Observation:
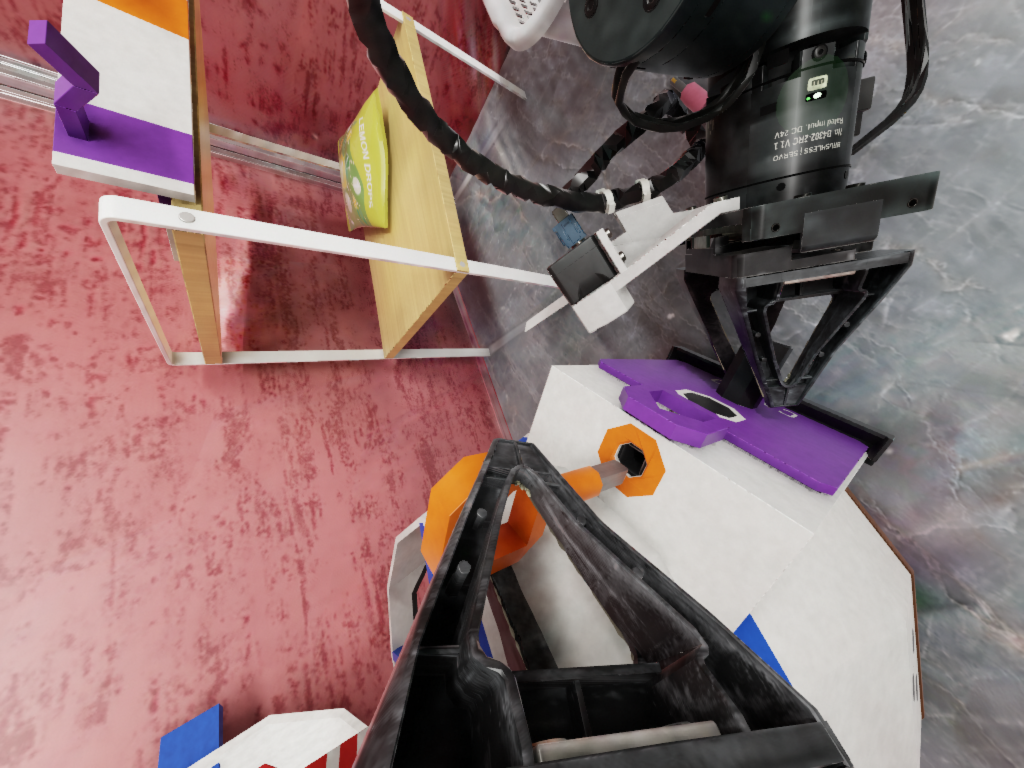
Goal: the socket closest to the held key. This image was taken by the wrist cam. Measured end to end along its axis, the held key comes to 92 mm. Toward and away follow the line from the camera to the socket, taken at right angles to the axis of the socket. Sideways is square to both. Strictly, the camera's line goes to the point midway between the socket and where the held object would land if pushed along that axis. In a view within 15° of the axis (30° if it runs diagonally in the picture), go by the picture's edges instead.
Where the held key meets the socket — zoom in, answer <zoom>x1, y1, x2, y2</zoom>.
<zoom>570, 400, 680, 510</zoom>
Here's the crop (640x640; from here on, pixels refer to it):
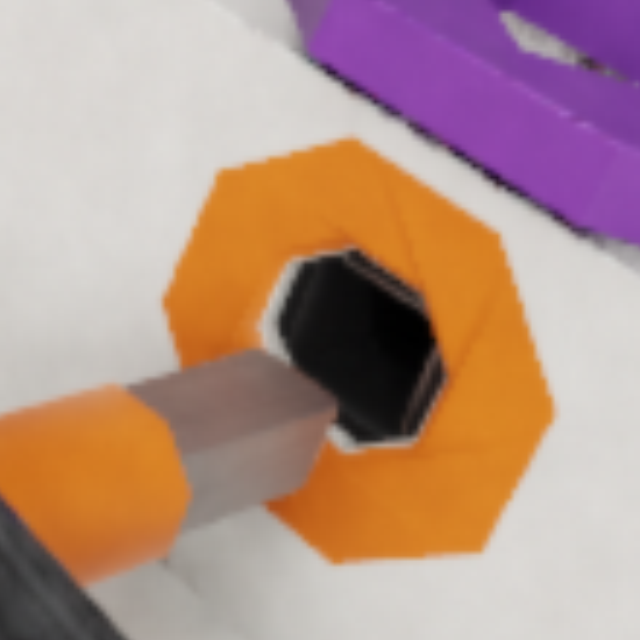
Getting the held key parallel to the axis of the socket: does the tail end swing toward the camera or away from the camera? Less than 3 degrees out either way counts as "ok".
ok
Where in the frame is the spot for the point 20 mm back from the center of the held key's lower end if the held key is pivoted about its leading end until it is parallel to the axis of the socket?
[140, 466]
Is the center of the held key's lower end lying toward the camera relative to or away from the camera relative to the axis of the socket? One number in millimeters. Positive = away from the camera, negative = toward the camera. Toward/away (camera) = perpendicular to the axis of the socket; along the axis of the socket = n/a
3
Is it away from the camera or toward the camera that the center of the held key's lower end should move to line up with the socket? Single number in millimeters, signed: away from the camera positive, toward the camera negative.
-3
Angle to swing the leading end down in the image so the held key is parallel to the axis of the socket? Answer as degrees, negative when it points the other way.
0
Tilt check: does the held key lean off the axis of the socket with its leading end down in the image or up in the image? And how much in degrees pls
0 degrees
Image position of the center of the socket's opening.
[342, 352]
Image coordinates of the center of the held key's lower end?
[300, 409]
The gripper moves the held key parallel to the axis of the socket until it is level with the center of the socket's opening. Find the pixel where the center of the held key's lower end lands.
[332, 398]
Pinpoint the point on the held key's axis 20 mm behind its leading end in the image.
[136, 465]
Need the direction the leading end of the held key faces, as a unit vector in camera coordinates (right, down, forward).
[0.79, -0.05, 0.62]
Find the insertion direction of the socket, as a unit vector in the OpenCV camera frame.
[0.78, -0.04, 0.63]
